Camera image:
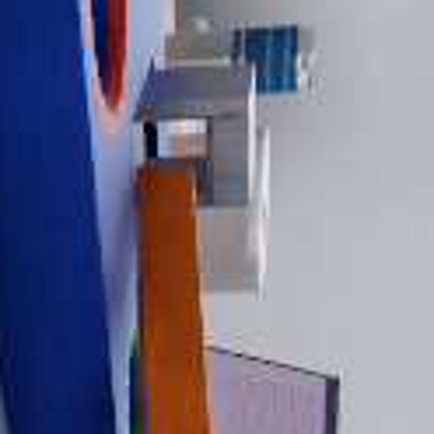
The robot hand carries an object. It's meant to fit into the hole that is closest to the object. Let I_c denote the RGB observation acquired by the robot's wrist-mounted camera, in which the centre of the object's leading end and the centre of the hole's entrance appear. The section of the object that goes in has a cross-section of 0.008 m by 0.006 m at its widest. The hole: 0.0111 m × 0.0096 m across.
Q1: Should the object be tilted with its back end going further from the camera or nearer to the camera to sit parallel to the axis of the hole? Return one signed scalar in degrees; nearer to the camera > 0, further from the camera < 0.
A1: 24

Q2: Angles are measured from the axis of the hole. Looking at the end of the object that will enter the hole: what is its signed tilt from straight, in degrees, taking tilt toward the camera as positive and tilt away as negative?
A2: 24°

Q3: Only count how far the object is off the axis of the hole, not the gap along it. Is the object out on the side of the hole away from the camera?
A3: No

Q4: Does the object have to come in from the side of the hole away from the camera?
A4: No

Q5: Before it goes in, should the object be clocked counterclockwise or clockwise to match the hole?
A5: counterclockwise

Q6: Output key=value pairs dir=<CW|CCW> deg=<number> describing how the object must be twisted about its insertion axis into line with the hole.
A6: dir=CCW deg=8

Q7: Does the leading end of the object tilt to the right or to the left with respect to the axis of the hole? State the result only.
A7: left
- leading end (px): (163, 176)
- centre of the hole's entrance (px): (169, 156)
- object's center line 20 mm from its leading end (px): (167, 294)
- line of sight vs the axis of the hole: 21°
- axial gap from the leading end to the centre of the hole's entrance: 12 mm
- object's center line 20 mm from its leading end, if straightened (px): (145, 238)
